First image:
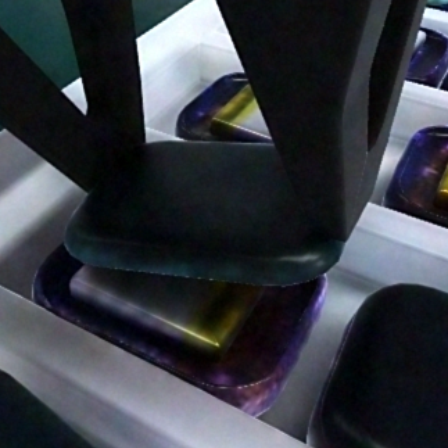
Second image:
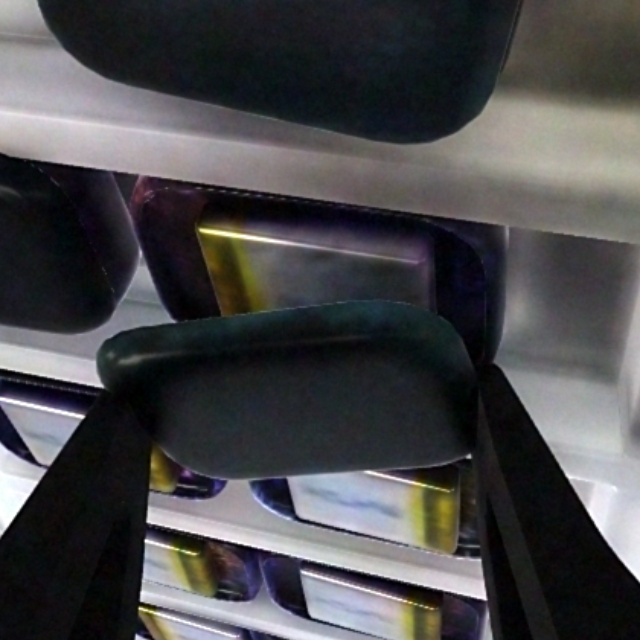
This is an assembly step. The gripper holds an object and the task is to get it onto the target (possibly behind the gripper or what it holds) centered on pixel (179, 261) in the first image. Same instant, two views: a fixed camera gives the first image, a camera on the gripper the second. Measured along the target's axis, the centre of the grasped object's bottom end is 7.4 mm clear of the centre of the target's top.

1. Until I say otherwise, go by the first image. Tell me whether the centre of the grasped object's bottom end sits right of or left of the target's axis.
Right
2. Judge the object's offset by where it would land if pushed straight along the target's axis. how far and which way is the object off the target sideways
5 mm right
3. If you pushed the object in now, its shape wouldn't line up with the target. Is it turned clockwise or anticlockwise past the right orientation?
It's turned anticlockwise past it.
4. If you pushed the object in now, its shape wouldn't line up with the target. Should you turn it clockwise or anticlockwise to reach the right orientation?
Turn it clockwise.
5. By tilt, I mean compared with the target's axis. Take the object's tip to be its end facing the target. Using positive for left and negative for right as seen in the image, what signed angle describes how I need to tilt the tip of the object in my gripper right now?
8°
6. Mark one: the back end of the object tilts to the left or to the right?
left
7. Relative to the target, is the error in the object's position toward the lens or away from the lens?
Away from the lens
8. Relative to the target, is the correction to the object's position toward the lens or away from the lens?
Toward the lens
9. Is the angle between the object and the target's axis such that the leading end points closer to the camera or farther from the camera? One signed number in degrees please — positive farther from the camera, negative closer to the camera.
-6
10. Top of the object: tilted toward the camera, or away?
Away
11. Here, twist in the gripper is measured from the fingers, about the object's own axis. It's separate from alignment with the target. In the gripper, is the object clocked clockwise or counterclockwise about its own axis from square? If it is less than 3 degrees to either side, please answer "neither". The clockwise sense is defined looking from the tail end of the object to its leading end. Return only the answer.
Counterclockwise
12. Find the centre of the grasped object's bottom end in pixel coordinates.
(211, 206)
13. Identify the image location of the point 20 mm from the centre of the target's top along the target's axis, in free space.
(181, 167)
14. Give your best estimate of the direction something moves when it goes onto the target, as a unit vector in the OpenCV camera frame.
[-0.02, 0.70, 0.71]
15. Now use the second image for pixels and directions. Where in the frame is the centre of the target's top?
(316, 308)
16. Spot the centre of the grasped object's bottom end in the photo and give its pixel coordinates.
(297, 392)
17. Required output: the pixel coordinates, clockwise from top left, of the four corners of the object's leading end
(66, 334), (442, 288), (505, 443), (191, 468)
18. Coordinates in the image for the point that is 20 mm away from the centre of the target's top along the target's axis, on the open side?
(274, 457)
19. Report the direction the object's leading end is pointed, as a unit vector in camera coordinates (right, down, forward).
[0.06, -0.71, 0.70]
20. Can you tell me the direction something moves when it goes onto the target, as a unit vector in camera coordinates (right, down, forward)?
[0.24, -0.68, 0.69]
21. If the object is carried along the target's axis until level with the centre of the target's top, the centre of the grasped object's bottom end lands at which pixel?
(311, 342)
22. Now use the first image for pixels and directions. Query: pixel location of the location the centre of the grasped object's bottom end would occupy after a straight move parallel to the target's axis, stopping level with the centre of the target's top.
(209, 237)
